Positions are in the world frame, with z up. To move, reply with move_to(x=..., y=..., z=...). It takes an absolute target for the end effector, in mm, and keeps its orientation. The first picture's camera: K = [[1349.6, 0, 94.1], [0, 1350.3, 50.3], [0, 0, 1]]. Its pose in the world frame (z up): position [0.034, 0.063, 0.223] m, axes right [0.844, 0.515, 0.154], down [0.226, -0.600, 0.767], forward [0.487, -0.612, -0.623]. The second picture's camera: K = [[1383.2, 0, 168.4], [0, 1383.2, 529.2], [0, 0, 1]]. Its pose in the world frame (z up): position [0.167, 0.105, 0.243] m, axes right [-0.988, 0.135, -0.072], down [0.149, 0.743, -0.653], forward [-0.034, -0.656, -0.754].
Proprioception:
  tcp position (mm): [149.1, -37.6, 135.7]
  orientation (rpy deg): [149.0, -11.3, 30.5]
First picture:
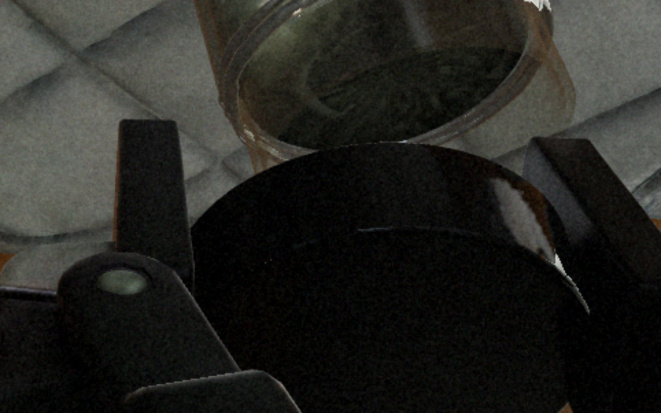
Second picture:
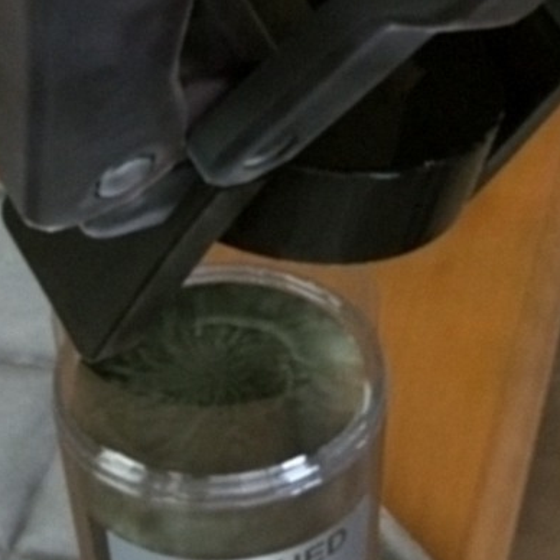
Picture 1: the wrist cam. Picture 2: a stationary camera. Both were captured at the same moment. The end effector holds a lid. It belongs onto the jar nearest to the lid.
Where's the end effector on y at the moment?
-37.6 mm
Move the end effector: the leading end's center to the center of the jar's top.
move_to(x=158.8, y=-32.0, z=118.2)
